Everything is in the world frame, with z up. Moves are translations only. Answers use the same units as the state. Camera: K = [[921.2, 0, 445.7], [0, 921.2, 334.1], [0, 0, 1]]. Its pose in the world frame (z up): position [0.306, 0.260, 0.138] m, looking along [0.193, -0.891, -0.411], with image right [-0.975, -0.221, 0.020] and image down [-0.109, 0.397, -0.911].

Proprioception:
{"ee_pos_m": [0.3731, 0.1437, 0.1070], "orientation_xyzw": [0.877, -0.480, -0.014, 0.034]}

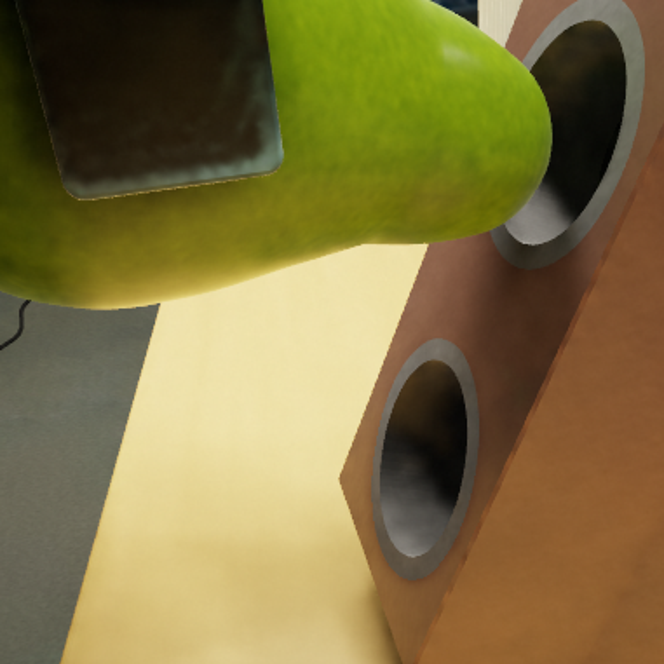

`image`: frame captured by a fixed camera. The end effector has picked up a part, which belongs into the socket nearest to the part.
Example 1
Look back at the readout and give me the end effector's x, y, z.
[0.3731, 0.1437, 0.1070]
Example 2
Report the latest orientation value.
[0.877, -0.480, -0.014, 0.034]
